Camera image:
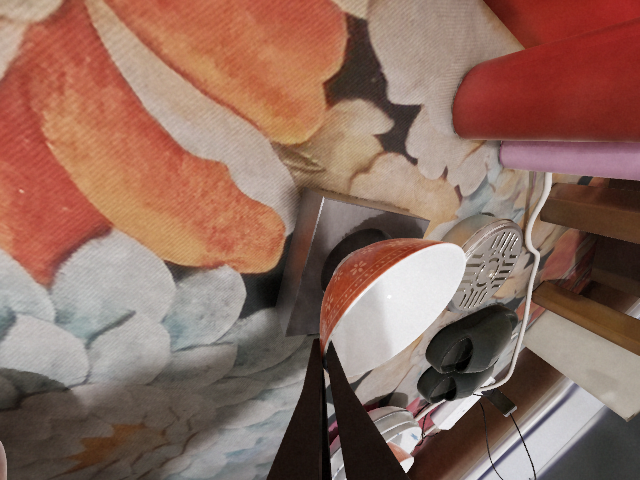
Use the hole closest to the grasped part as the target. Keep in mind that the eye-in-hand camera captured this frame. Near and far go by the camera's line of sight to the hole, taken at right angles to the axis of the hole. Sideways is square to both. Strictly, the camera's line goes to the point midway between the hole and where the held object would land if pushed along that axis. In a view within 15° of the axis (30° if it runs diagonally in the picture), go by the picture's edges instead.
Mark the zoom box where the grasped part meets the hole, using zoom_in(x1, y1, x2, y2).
zoom_in(270, 210, 460, 400)
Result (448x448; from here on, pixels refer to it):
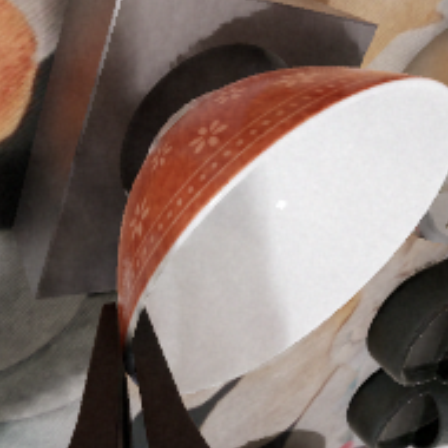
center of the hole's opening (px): (215, 140)
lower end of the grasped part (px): (203, 144)
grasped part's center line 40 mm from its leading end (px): (285, 232)
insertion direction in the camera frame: [-0.39, -0.39, 0.83]
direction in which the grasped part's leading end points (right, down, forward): [-0.46, -0.51, 0.73]
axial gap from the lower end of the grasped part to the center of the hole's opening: 4.6 mm
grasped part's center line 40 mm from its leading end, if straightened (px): (280, 220)
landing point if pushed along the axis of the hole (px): (196, 137)

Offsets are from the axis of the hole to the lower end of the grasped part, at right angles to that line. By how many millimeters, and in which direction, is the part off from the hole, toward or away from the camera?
7.9 mm toward the camera

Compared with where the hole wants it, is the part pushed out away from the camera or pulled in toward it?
Pulled in

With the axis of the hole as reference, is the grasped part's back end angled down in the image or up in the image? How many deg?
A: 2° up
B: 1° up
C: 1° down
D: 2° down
D

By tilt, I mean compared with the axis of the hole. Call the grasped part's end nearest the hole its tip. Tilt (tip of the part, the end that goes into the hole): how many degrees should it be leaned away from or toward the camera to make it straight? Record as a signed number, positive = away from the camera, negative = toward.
9°

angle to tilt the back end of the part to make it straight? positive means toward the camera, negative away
+9°
